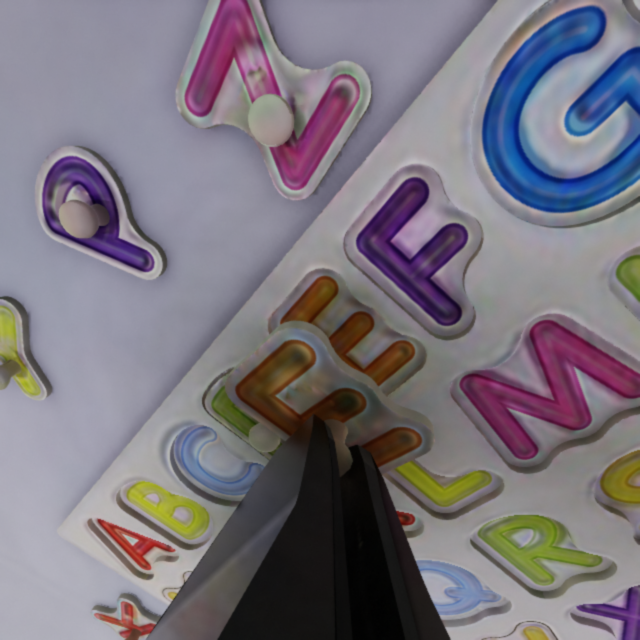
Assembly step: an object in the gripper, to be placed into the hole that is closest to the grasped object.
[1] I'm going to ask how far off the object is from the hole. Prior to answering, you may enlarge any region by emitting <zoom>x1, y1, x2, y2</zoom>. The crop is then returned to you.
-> <zoom>170, 150, 530, 510</zoom>
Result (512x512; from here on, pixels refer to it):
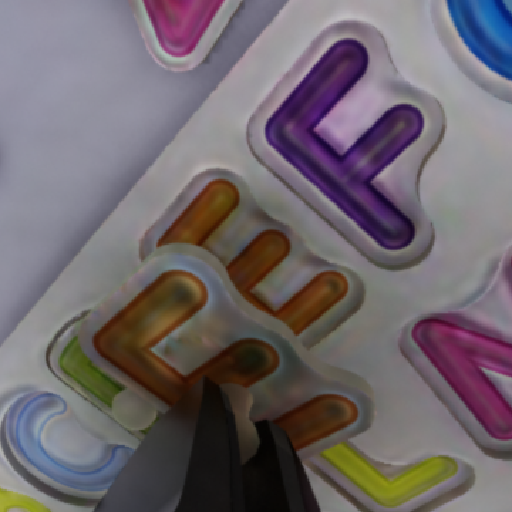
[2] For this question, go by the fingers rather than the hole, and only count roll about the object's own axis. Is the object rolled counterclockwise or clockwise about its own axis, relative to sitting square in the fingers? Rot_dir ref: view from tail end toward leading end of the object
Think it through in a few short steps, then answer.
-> Across its leading end, its midline runs from (120, 281) to (320, 438)
Square in the fingers, that would run from (122, 279) to (318, 439)
So it's rolled about 2° counterclockwise
Answer: Counterclockwise
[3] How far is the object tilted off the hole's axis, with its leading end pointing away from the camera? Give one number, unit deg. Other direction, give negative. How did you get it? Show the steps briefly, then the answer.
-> If it were straight, the object would be seen about 39° from end-on
It's seen about 47° from end-on
Its tail end leans 47 - 39 = 8° away from the camera, so its leading end points toward the camera
Answer: -8
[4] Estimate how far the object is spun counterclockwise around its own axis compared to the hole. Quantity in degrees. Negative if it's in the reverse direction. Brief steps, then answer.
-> Across its leading end, its midline runs from (120, 281) to (320, 438)
Matched to the hole, that would run from (115, 286) to (327, 435)
So it's rolled about 4° clockwise
Answer: -4
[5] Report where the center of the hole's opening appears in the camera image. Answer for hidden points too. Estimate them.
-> (248, 274)
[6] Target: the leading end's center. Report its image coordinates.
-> (226, 364)
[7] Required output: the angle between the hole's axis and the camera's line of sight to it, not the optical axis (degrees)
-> 29°
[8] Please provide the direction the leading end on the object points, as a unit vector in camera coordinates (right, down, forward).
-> [0.20, -0.53, 0.82]
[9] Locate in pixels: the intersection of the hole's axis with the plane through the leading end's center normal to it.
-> (225, 364)
